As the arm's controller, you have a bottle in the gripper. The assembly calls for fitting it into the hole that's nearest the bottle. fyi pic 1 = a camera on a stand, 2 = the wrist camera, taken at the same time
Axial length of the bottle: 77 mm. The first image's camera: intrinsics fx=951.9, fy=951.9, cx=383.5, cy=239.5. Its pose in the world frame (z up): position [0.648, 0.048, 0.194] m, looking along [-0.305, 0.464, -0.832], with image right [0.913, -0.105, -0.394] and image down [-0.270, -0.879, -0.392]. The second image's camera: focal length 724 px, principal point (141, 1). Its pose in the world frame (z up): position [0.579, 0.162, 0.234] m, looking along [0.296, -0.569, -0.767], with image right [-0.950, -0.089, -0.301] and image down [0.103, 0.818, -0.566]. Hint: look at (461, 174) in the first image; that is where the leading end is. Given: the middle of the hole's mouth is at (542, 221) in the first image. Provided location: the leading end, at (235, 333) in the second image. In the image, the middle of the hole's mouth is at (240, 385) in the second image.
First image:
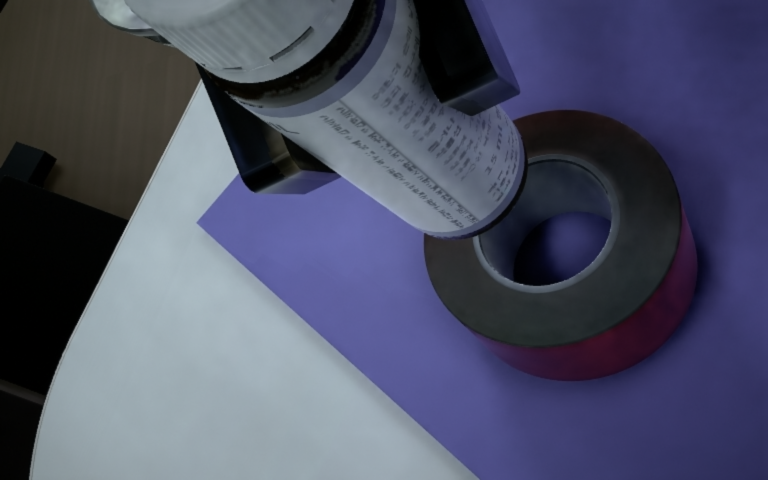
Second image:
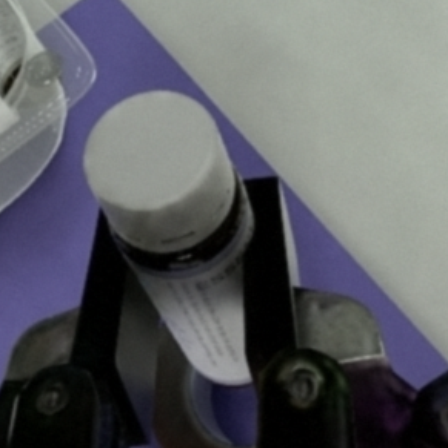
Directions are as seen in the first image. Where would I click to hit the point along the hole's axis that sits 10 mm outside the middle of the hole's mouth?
(529, 199)
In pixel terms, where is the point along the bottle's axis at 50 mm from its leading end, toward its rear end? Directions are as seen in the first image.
(325, 43)
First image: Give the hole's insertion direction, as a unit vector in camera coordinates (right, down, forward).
[0.39, 0.39, 0.83]
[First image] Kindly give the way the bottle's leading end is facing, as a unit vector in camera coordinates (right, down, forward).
[0.40, 0.25, 0.88]
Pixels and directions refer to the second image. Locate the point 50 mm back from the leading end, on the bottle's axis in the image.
(187, 228)
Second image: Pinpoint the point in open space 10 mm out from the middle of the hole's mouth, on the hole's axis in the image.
(232, 379)
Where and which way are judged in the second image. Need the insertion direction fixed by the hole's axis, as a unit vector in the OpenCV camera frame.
[0.30, 0.57, 0.77]
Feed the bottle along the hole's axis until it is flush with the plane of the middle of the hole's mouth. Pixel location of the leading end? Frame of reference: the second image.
(262, 362)
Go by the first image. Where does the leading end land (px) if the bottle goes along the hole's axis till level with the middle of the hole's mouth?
(519, 254)
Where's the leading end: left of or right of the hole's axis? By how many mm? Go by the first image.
Left, 5.1 mm
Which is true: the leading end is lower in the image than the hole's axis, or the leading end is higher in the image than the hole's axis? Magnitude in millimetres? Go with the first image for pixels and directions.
Lower, 6.3 mm
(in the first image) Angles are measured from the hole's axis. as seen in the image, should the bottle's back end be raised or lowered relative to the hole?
it should be raised.
